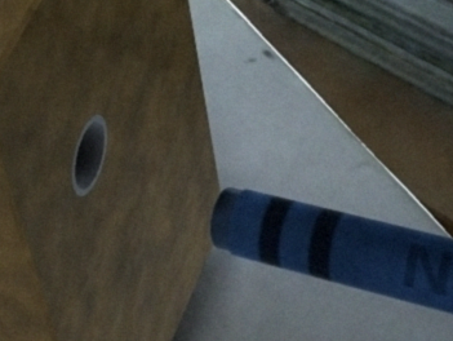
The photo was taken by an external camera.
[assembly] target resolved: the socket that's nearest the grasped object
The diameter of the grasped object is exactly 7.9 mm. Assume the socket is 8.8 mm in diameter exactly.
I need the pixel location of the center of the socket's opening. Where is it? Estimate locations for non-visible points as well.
x=90, y=155
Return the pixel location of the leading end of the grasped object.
x=220, y=217
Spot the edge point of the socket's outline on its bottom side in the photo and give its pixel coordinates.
x=81, y=189
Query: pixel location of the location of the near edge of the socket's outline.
x=77, y=151
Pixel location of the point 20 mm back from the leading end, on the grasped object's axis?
x=390, y=260
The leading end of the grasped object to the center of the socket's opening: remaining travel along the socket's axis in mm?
18 mm
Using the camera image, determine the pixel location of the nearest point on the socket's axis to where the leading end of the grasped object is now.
x=230, y=194
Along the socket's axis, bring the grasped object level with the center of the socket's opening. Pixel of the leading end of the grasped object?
x=79, y=176
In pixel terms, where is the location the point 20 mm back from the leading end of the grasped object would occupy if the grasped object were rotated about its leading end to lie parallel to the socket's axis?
x=391, y=266
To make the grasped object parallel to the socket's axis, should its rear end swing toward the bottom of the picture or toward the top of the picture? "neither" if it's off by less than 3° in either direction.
neither
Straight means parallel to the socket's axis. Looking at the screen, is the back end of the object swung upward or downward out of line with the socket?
upward
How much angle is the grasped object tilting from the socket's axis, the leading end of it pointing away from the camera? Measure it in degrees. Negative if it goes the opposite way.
3
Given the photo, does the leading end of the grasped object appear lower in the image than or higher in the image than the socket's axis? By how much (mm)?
Lower, 3 mm
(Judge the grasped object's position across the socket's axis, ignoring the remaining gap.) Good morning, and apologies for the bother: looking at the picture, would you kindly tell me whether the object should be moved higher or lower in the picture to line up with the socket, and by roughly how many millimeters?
Higher, by 3 mm
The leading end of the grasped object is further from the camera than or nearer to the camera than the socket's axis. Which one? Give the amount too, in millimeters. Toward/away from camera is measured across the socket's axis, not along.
Nearer, 2 mm
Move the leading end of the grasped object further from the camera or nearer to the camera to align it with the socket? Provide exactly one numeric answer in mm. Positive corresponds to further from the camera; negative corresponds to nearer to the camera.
2
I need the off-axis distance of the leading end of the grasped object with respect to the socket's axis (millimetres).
3 mm
